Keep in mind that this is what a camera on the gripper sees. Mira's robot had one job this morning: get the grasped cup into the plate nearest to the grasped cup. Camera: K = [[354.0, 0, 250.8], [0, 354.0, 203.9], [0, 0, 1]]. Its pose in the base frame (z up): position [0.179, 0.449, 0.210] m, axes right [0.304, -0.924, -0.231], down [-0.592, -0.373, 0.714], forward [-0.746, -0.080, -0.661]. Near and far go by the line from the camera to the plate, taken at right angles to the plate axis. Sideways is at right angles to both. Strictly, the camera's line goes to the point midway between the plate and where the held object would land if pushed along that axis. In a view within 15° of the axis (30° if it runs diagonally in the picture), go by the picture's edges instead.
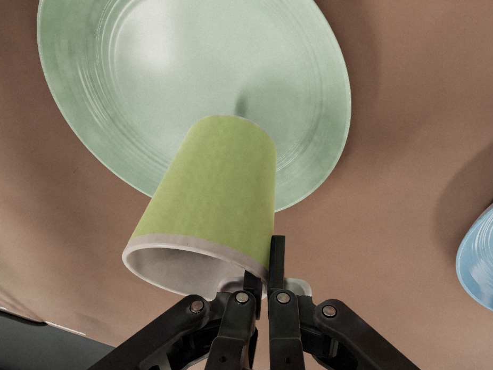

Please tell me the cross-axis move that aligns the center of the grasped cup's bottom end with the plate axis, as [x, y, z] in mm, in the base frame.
[2.3, 33.0, 0.0]

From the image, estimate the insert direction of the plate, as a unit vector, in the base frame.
[0.00, 0.00, -1.00]

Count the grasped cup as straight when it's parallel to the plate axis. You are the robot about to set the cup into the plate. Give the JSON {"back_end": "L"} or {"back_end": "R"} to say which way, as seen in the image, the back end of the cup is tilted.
{"back_end": "R"}

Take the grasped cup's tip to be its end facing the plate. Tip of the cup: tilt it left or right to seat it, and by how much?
Right by 8°

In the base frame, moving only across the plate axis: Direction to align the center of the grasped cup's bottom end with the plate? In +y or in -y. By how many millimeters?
+y, 33.0 mm

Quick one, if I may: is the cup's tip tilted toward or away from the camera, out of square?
Toward

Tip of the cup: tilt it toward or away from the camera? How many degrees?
Away, 9°
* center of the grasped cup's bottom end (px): [232, 145]
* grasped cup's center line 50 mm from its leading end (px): [214, 212]
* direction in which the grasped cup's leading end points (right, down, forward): [0.18, -0.84, 0.51]
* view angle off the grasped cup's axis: 51°
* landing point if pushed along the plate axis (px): [236, 136]
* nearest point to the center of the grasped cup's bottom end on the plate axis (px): [184, 122]
